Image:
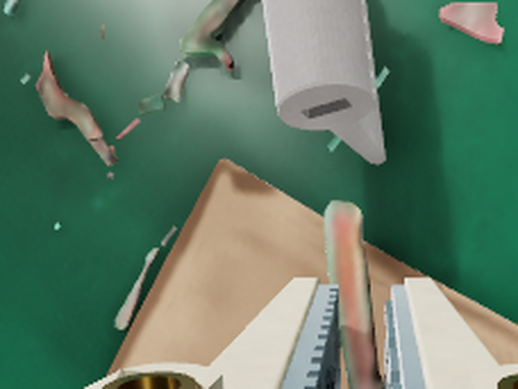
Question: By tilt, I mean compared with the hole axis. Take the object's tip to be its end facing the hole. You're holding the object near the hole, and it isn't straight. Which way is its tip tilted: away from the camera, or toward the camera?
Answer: away

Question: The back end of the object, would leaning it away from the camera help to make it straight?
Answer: Yes

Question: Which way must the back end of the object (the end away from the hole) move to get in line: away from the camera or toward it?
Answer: Away from the camera

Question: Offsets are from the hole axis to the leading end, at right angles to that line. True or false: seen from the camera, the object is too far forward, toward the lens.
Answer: True

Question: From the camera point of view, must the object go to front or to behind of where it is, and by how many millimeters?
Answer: To behind, 4 mm

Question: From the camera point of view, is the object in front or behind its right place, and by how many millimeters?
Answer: In front, 4 mm

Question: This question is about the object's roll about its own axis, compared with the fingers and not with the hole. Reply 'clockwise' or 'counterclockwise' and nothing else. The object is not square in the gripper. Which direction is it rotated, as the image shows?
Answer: counterclockwise

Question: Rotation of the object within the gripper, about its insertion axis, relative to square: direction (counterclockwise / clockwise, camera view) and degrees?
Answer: counterclockwise, 10.3°

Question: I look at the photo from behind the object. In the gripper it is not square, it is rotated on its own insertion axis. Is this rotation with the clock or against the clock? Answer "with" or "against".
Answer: against
